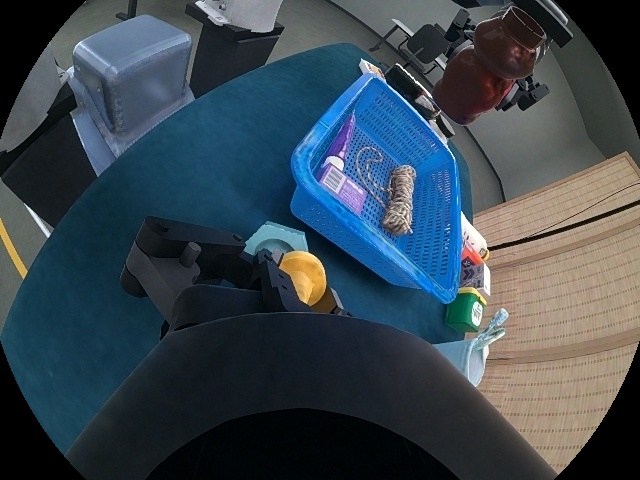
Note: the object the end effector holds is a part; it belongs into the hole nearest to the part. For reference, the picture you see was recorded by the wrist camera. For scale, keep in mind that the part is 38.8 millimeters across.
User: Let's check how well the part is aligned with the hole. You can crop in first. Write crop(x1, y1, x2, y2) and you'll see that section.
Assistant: crop(230, 180, 400, 350)
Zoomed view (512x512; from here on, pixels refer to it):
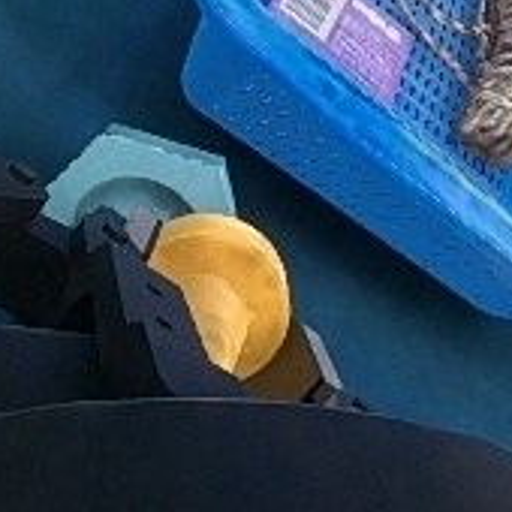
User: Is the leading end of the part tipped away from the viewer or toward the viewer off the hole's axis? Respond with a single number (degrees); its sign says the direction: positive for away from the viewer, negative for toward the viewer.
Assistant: 1
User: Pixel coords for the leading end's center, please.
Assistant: (207, 287)
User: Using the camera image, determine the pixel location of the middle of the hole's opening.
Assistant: (133, 246)
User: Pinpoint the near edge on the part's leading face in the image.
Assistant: (232, 216)
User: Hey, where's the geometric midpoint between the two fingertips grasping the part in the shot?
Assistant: (202, 311)
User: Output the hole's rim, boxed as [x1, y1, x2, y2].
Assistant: [64, 176, 205, 312]
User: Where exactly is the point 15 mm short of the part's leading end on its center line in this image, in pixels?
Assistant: (203, 310)
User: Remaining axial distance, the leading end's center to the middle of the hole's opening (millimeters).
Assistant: 29.1 mm
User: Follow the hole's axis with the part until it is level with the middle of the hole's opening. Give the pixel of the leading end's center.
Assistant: (213, 249)
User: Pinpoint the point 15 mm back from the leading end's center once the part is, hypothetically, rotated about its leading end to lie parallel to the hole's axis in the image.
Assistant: (203, 312)
